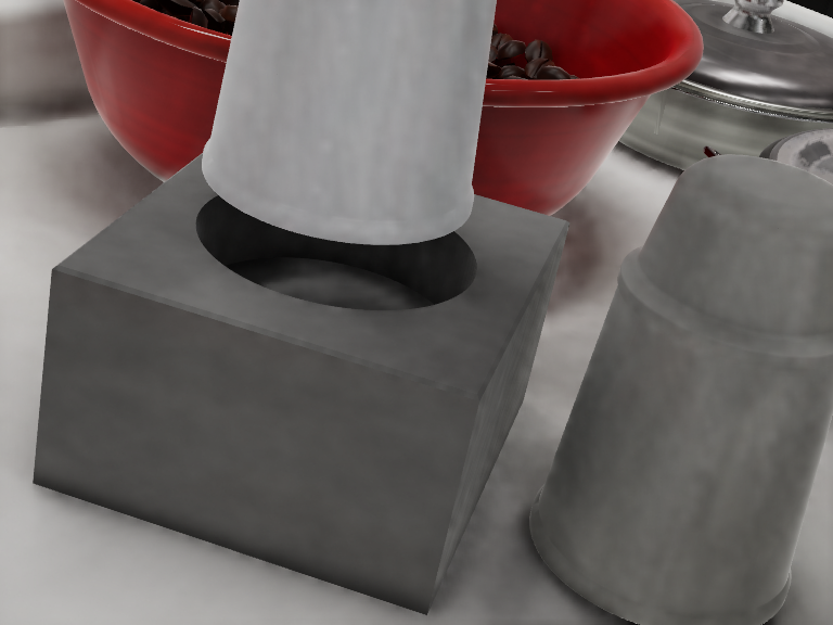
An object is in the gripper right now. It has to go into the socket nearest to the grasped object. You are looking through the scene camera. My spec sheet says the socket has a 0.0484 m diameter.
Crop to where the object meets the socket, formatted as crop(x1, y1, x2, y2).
crop(80, 10, 570, 500)
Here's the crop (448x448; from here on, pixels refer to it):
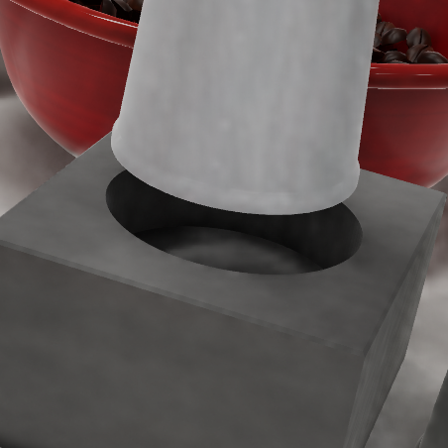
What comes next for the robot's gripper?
Move the object 1.8 mm to the right and 2.3 mm nearer to the camera. Then guide it straight in.
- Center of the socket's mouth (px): (235, 211)
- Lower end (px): (235, 160)
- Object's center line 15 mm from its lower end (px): (248, 84)
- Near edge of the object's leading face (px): (225, 211)
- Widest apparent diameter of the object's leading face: 250 px
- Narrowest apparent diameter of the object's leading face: 97 px
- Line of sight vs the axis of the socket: 65°
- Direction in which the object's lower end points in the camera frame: [-0.18, 0.87, 0.45]
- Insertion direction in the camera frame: [-0.19, 0.87, 0.45]
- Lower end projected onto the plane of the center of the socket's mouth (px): (227, 204)
